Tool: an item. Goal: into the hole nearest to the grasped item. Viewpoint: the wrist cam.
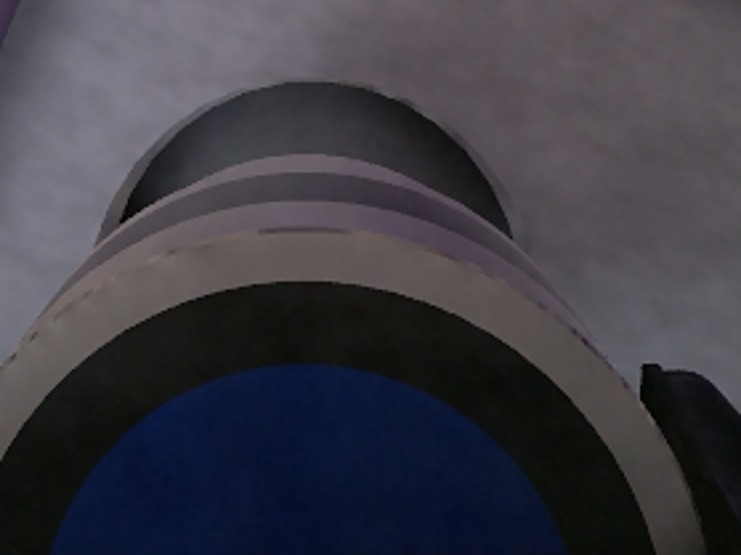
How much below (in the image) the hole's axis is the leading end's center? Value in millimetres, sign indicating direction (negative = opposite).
+4

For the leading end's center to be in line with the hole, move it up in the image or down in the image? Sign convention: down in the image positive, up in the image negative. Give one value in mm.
-4

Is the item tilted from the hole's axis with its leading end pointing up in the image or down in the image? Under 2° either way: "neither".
Up

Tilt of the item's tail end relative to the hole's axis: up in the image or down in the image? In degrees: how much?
Down, 7.7°

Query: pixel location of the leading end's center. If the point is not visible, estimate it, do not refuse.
x=308, y=390

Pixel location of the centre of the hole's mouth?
x=311, y=306

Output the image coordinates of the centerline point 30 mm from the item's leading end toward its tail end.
x=308, y=525

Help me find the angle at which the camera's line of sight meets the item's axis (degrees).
19.4°

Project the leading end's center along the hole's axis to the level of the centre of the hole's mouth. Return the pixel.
x=311, y=343
